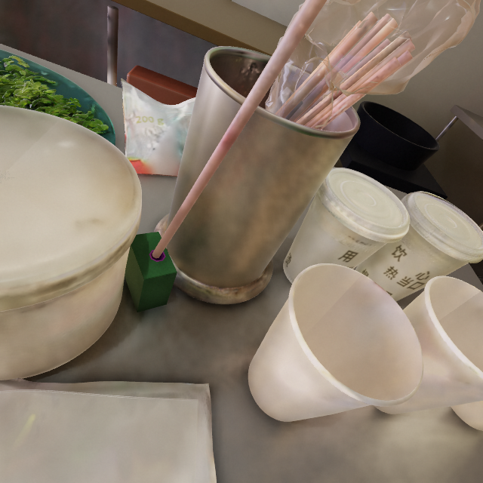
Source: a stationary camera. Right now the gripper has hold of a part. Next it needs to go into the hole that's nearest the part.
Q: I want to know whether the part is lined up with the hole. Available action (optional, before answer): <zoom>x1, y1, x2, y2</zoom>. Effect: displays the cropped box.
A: <zoom>100, 200, 200, 300</zoom>
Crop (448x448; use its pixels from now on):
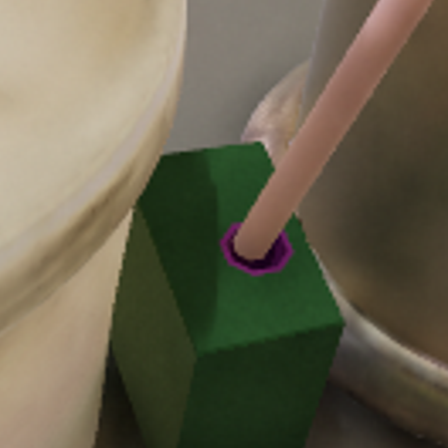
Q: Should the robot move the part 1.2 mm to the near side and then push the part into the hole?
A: Not yet. That move goes the wrong way. Swing the part's back end 10° left and 8° to the far side, pivoting on its lower end. Move the part 1.2 mm to the far side. Then guide it straight in.
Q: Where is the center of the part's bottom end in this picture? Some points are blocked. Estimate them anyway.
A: [250, 245]
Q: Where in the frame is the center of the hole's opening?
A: [256, 247]
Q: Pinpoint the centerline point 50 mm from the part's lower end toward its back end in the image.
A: [367, 61]
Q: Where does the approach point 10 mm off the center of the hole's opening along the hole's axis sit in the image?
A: [266, 205]
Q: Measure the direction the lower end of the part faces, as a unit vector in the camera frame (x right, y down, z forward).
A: [-0.50, 0.50, 0.71]
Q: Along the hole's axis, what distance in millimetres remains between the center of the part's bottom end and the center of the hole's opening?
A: 1.5 mm
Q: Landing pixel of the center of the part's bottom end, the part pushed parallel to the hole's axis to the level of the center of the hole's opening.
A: [249, 251]
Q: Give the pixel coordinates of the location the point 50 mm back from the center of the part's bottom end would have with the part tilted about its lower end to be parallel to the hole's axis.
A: [307, 4]
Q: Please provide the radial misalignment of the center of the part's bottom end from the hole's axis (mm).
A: 1.5 mm
